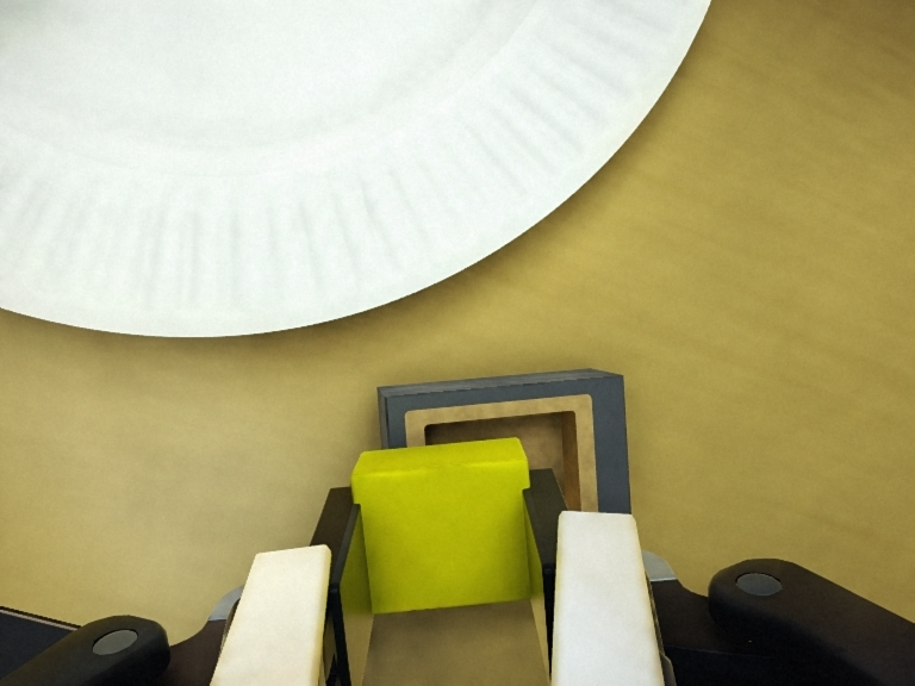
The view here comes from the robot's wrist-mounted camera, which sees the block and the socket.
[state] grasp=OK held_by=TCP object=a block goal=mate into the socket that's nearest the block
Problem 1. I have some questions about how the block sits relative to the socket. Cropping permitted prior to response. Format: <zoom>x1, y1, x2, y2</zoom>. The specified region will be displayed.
<zoom>220, 216, 690, 686</zoom>
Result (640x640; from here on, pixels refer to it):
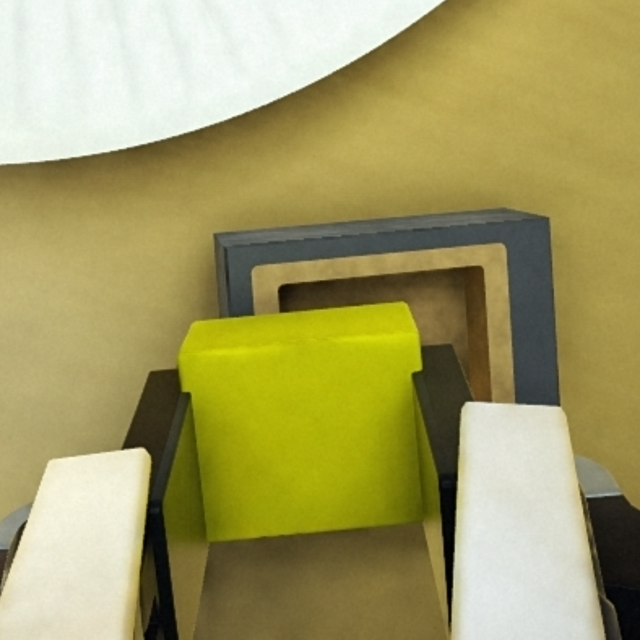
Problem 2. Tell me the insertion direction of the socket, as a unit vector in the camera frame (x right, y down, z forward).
[-0.18, -0.04, 0.98]
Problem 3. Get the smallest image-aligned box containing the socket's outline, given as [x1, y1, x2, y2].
[277, 264, 494, 460]
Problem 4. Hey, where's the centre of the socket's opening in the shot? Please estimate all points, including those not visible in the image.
[388, 361]
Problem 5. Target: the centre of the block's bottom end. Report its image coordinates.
[307, 396]
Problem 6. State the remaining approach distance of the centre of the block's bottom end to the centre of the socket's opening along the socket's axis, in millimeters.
4.0 mm
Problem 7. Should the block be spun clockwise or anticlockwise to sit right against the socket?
clockwise
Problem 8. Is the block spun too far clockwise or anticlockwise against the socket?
anticlockwise
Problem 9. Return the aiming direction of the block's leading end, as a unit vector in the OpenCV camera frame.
[-0.01, -0.10, 0.99]
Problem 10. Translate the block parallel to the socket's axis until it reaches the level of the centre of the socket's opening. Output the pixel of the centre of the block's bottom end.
[303, 390]
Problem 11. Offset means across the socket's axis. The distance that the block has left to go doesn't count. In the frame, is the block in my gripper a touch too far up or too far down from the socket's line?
down
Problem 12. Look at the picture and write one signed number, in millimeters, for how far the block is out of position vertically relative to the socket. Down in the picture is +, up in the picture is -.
+3.9 mm
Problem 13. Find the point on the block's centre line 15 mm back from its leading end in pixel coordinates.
[307, 433]
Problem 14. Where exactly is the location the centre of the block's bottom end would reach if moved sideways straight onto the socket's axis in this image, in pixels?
[394, 367]
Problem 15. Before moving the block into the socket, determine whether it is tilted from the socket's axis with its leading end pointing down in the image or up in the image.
up
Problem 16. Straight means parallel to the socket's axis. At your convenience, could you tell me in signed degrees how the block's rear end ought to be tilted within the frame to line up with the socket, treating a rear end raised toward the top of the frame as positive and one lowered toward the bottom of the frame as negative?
+3°
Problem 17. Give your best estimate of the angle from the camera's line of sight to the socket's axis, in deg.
19 degrees
